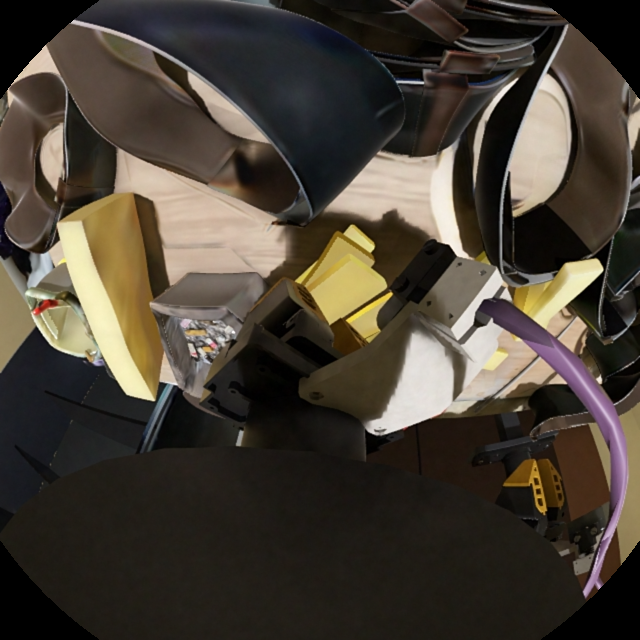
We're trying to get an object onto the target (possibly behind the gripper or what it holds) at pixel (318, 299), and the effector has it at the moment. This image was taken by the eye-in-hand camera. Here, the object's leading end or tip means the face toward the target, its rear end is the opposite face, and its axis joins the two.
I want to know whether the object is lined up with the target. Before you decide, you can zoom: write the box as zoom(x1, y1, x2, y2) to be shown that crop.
zoom(220, 190, 430, 400)
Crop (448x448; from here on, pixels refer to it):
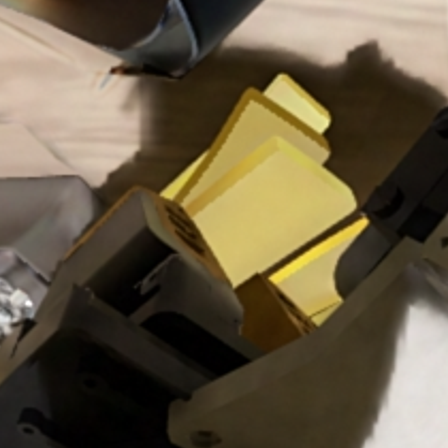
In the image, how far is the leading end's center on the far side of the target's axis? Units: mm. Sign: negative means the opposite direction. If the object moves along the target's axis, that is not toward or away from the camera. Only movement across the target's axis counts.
3
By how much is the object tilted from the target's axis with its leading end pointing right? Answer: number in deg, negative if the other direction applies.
0
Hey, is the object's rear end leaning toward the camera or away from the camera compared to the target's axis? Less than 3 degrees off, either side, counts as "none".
none
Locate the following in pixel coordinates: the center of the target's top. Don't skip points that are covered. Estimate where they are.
(209, 233)
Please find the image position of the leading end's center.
(208, 241)
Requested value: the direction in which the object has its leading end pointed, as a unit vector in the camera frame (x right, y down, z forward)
[0.11, -0.67, 0.74]
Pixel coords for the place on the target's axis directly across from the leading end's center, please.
(208, 235)
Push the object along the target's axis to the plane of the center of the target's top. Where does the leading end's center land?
(208, 239)
